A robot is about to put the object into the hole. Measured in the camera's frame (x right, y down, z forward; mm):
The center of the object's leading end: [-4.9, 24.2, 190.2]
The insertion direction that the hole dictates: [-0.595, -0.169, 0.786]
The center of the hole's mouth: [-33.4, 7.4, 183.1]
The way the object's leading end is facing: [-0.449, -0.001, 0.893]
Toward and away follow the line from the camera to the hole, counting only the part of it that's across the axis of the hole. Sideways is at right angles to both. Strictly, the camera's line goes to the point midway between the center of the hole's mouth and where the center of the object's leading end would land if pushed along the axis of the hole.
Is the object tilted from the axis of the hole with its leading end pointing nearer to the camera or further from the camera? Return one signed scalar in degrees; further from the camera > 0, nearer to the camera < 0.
13.4
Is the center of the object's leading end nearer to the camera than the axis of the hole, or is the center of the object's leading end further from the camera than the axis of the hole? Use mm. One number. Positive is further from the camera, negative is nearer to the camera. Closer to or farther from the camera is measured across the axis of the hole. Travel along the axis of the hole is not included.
30.6
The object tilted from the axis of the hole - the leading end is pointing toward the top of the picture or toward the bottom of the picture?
down
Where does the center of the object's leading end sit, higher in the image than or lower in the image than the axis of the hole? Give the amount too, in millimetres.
lower, 2.6 mm
